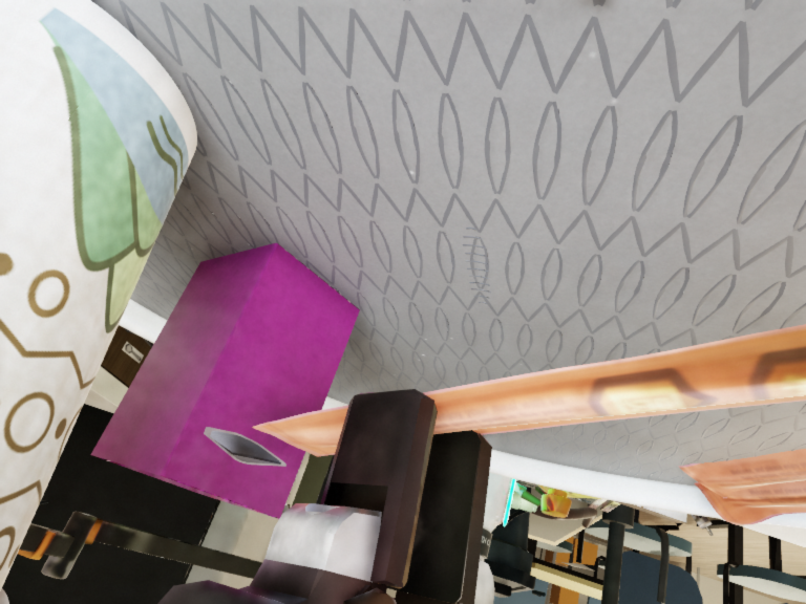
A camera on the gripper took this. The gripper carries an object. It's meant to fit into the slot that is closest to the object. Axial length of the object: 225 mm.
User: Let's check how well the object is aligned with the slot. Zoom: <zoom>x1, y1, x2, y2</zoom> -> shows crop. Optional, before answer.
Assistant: <zoom>150, 164, 590, 604</zoom>
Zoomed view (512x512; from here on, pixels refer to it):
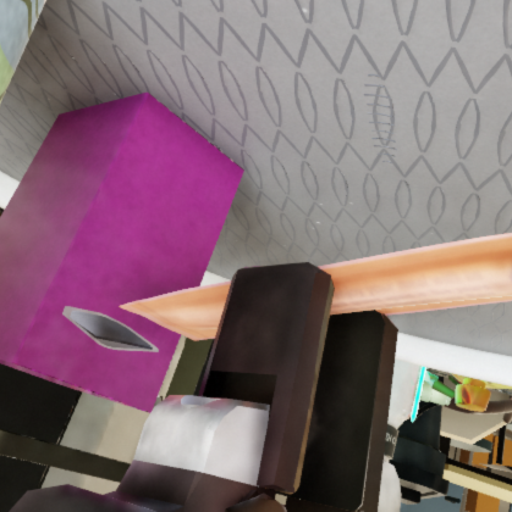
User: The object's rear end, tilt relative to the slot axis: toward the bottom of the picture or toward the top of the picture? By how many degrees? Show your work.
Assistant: Leading end at [158, 323]
50 mm back along its center line: [321, 299]
If it were straight, that would be at [312, 347]
The difference has a component of 49.0 px toward the top of the picture
At about 5.09 px/mm, that's 49.0 / 5.09 = 9.6 mm
Its rear end leans asin(9.6 / 50) = 11° that way, so its leading end points toward the bottom of the picture
Answer: 11 deg up
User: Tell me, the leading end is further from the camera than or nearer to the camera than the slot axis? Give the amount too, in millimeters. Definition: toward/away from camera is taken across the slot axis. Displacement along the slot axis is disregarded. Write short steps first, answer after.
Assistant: Leading end at [158, 323], slot at [112, 334]
Gap along the axis ≈ 16.7 mm
Pushed straight in, it lands at [120, 317]
Its miss has a component of 3.2 px further from the camera
Scale that way ≈ 3.17 px/mm
Offset = 3.2 / 3.17 = 1.0 mm
Answer: 1.0 mm further
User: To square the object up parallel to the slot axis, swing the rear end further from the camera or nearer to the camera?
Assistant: nearer
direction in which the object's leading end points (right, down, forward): [-0.80, 0.25, 0.55]
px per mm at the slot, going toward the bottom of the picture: 4.0
